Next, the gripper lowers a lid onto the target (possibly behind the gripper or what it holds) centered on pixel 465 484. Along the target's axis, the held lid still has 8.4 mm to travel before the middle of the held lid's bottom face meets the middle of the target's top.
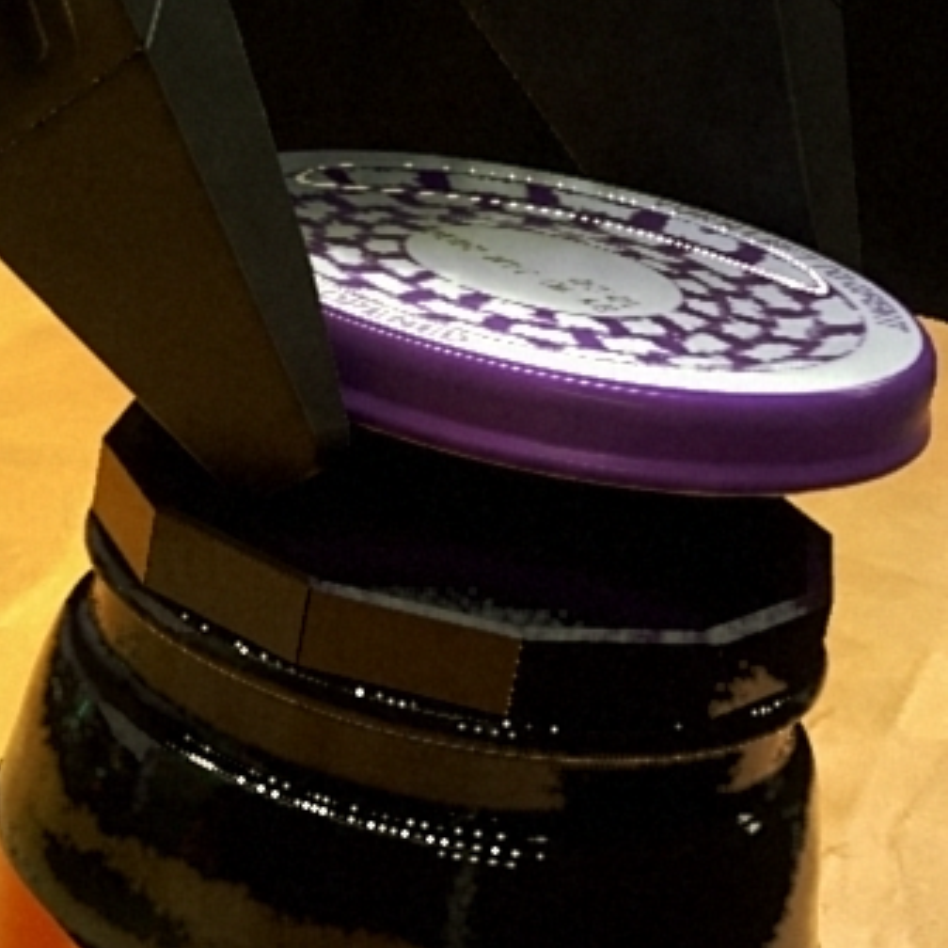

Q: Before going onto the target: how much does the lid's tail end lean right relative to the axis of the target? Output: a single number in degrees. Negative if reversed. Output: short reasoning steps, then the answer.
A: Bottom at x=526, y=341
10 mm back along its center line: x=550, y=233
If it were straight, that would be at x=547, y=232
The difference has a component of 2.8 px right
At about 11.93 px/mm, that's 2.8 / 11.93 = 0.2 mm
Its tail end leans asin(0.2 / 10) = 1° that way, so its bottom points left
So: 1

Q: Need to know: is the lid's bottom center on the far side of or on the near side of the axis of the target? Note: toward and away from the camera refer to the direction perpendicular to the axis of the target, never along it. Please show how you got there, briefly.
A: Bottom at x=526, y=341, target at x=465, y=484
Gap along the axis ≈ 8.4 mm
Pushed straight on, it lands at x=508, y=431
Its miss has a component of 60.6 px to the far side
Scale that way ≈ 3.79 px/mm
Offset = 60.6 / 3.79 = 16.0 mm
So: far side

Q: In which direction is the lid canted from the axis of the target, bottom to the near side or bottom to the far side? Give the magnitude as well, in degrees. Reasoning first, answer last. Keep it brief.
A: If it were straight, the lid would be seen about 74° from end-on
It's seen about 73° from end-on
Its tail end leans 74 - 73 = 1° to the near side, so its bottom points to the far side
So: 1° to the far side
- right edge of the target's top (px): x=846, y=561
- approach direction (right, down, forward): [-0.11, 0.95, 0.29]
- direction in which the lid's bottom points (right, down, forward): [-0.13, 0.94, 0.30]
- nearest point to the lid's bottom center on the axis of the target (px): x=483, y=389
